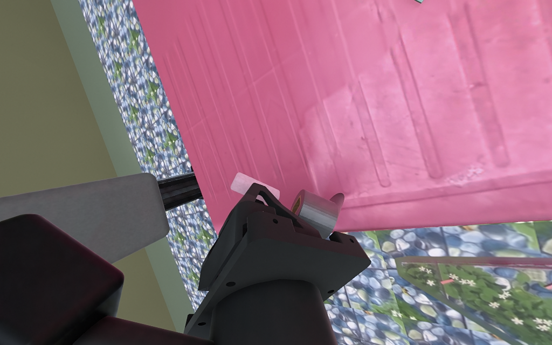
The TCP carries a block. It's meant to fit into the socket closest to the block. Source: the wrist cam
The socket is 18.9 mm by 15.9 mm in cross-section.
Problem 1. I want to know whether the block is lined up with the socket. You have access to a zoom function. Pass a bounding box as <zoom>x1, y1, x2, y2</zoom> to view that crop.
<zoom>220, 150, 320, 250</zoom>
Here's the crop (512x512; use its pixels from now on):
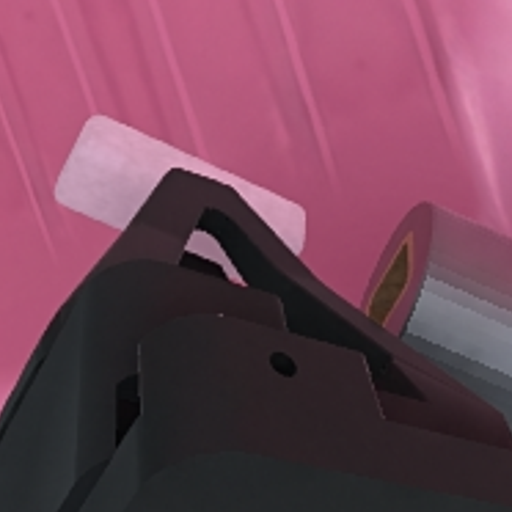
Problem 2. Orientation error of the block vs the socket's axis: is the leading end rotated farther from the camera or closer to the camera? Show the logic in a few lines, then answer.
If it were straight, the block would be seen about 83° from end-on
It's seen about 73° from end-on
Its tail end leans 83 - 73 = 10° closer to the camera, so its leading end points farther from the camera
So: farther
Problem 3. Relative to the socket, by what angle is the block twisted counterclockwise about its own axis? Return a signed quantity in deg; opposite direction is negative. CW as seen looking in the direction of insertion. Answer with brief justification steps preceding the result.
Across its leading end, its midline runs from [272, 275] to [308, 227]
Matched to the socket, that would run from [272, 278] to [308, 224]
So it's rolled about 7° clockwise
So: -7
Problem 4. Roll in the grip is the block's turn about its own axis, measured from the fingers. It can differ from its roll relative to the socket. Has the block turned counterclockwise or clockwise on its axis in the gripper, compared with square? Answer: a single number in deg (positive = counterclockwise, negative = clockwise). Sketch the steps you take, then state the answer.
Across its leading end, its midline runs from [272, 275] to [308, 227]
Square in the fingers, that would run from [272, 278] to [308, 224]
So it's rolled about 7° clockwise
So: -7
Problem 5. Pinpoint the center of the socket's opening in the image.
[387, 292]
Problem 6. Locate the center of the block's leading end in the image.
[290, 251]
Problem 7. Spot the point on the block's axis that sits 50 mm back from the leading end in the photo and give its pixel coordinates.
[70, 154]
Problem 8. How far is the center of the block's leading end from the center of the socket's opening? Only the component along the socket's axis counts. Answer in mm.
21.4 mm
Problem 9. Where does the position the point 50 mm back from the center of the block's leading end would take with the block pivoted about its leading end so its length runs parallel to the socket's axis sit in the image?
[72, 157]
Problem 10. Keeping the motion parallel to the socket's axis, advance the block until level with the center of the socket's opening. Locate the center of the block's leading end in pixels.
[381, 291]
